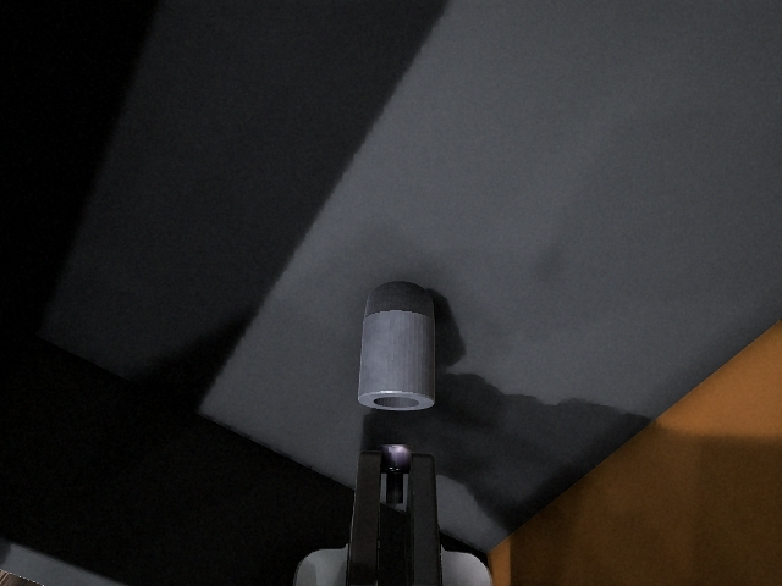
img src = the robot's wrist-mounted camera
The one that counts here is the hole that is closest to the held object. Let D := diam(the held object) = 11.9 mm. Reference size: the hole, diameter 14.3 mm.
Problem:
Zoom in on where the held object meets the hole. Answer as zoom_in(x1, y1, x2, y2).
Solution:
zoom_in(320, 390, 480, 550)
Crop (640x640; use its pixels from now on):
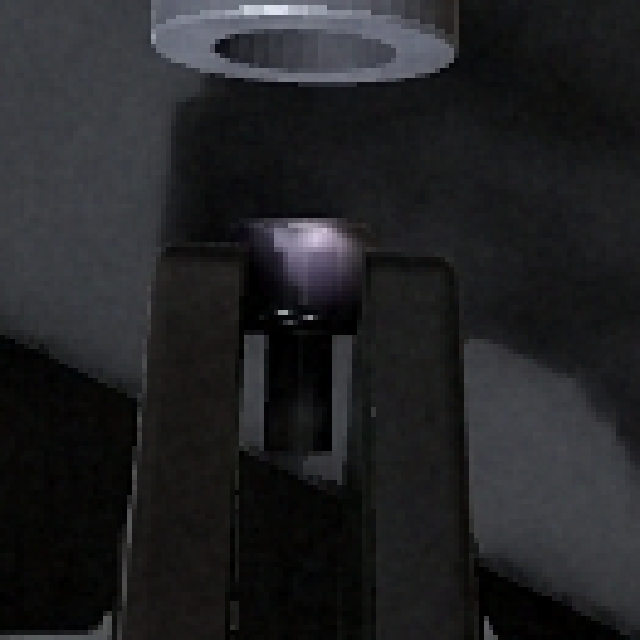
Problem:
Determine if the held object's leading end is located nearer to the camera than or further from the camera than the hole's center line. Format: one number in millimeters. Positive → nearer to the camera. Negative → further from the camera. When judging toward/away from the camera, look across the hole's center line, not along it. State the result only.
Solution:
-2
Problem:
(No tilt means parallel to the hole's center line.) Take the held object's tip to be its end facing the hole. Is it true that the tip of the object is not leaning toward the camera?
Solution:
No
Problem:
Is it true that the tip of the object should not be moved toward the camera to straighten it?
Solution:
Yes
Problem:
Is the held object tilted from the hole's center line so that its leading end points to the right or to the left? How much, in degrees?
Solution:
0.9° left
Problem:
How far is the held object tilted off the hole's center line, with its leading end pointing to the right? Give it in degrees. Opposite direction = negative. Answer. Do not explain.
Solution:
-0.9
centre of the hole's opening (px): (304,51)
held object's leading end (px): (301,222)
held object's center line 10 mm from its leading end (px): (299,363)
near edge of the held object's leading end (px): (302,216)
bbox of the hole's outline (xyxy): [211, 29, 397, 71]
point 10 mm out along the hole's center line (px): (300,183)
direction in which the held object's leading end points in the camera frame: [0.02, -0.93, 0.36]
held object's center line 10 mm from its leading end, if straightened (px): (297,362)
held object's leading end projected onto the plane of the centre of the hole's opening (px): (307,58)
